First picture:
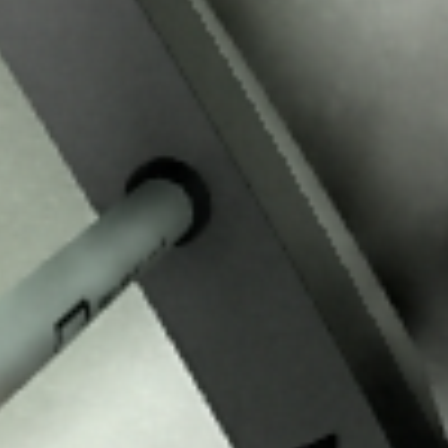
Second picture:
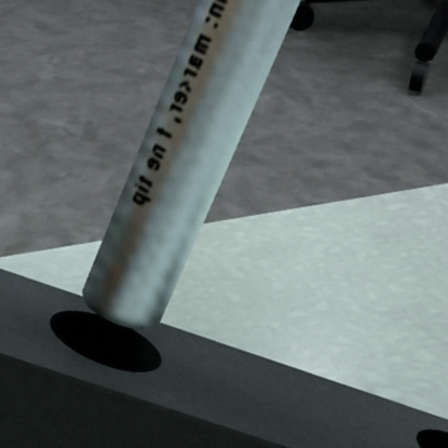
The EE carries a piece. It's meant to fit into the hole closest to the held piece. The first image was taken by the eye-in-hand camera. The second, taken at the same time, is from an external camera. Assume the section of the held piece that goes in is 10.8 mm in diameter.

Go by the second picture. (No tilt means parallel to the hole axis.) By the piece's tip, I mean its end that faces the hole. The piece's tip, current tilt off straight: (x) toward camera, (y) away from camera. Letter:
x
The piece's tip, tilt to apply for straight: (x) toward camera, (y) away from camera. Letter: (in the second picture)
y
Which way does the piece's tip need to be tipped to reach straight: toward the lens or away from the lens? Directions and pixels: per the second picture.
Away from the lens, by 3°.
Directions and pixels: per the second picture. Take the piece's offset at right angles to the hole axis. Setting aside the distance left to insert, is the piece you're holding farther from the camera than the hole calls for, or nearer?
Nearer
